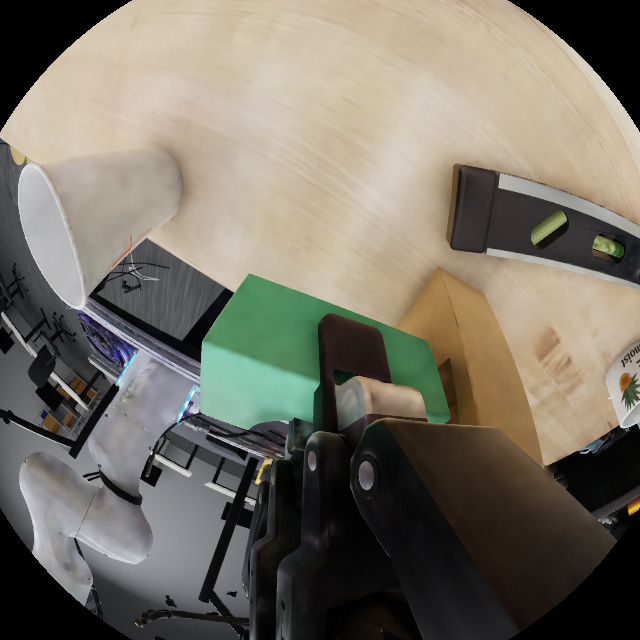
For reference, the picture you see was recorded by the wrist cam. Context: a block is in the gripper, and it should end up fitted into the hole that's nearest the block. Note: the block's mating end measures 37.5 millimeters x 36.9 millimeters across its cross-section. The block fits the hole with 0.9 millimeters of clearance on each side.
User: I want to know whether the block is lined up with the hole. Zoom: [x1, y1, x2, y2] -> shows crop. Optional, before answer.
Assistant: [140, 220, 530, 610]
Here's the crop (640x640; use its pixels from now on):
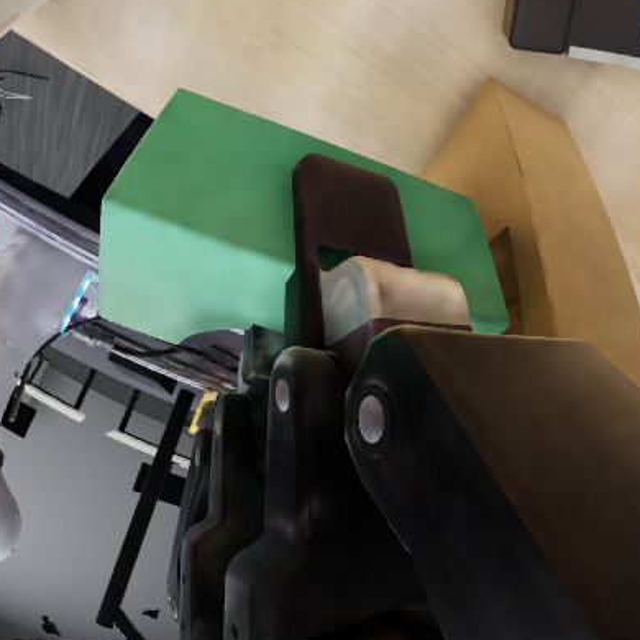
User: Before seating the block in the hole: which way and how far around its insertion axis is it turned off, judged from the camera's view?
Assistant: counterclockwise 6°
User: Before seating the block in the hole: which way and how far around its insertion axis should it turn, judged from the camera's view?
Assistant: clockwise 6°
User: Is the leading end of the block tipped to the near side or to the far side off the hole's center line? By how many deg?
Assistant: 4° to the far side
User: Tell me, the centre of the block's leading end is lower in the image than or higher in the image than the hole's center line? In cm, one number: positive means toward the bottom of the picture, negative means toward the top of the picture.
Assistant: -0.5
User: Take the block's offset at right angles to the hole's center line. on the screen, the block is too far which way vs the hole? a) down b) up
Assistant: b
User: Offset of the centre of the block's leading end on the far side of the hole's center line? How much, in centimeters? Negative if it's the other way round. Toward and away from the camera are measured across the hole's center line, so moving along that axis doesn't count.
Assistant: 0.3
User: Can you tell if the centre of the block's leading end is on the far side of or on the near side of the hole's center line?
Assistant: far side
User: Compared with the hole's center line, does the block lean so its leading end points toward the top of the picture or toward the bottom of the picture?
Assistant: up
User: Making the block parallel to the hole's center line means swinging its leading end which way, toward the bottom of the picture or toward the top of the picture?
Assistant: down
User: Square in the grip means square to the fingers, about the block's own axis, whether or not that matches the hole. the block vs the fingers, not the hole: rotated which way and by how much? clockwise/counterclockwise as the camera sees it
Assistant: counterclockwise, 7°
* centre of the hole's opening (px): [464, 329]
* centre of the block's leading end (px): [443, 301]
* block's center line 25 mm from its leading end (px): [352, 275]
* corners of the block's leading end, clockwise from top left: [474, 198], [513, 325], [406, 399], [398, 284]
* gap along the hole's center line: 0.7 cm
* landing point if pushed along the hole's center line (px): [465, 309]
